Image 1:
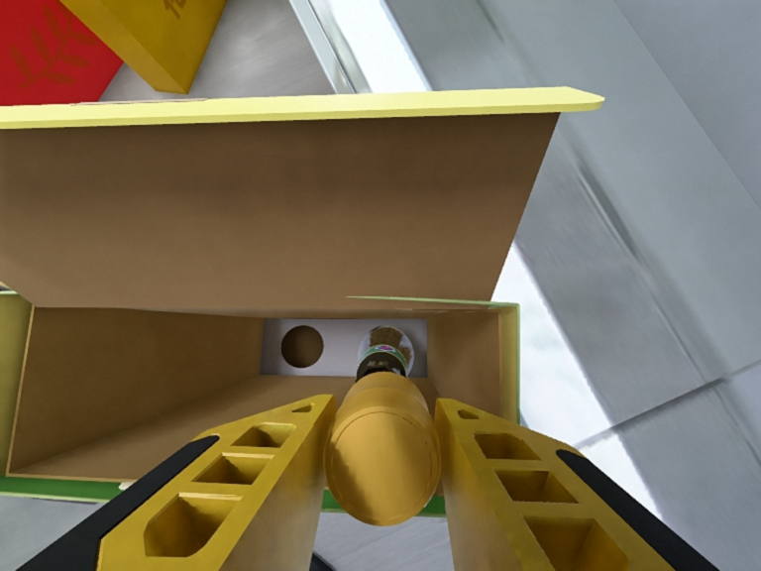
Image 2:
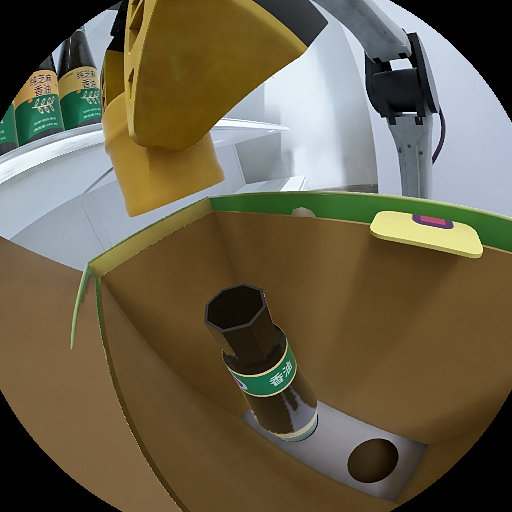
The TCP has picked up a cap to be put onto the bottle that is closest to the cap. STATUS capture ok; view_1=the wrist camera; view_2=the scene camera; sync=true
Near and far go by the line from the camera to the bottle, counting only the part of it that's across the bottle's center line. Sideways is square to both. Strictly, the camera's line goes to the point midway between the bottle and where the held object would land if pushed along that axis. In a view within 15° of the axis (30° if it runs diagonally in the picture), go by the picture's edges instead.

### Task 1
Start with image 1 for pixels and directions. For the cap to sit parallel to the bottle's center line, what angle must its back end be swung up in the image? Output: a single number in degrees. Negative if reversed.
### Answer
1
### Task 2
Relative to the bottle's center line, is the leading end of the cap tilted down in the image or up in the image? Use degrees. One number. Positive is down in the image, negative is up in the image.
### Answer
-1
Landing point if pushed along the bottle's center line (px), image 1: (387, 385)
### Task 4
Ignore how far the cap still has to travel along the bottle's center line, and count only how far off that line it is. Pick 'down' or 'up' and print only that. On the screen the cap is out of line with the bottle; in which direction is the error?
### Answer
up
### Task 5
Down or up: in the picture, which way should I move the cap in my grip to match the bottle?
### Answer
down
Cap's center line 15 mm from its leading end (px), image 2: (162, 152)
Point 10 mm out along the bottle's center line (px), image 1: (377, 393)
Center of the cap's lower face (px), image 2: (176, 195)
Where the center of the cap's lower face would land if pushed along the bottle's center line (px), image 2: (223, 303)
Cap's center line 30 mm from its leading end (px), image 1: (381, 456)
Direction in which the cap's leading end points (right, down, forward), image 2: [0.24, 0.85, 0.48]
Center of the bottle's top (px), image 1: (378, 388)
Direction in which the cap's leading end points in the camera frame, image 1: [0.04, 0.11, 0.99]
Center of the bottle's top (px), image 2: (233, 305)
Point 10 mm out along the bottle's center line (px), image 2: (225, 287)
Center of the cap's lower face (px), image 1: (384, 415)
